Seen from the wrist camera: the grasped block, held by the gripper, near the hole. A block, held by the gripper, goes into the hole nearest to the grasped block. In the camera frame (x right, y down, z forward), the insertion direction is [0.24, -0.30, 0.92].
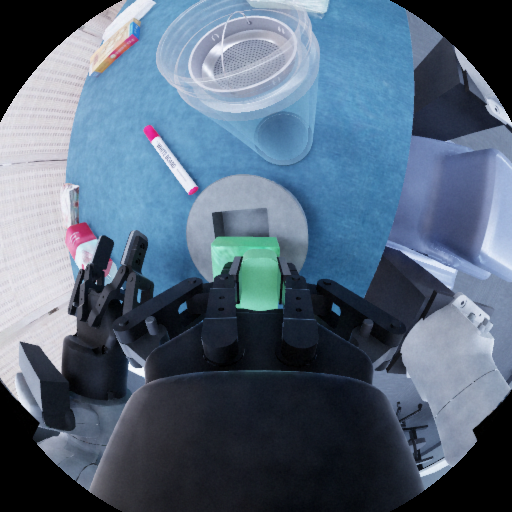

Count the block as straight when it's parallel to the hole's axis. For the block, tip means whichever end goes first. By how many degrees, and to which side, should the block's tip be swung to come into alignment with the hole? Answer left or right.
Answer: 13 degrees, right
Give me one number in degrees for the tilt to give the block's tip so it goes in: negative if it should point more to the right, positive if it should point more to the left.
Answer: -13°
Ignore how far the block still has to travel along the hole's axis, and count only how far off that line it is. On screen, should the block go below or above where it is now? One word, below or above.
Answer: above
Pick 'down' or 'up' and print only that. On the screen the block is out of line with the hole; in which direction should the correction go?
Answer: up
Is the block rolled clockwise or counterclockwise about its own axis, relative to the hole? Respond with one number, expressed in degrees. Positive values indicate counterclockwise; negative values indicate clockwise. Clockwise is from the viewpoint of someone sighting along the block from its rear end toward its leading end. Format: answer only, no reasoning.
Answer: -6
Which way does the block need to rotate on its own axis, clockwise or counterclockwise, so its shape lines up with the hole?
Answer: Counterclockwise
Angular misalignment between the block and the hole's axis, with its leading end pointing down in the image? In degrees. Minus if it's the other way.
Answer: 0
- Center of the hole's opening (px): [241, 240]
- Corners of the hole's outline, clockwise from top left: [211, 212], [267, 207], [271, 270], [219, 269]
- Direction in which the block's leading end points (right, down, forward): [0.02, -0.31, 0.95]
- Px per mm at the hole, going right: 0.9
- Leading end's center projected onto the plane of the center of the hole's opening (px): [249, 263]
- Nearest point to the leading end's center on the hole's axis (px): [237, 243]
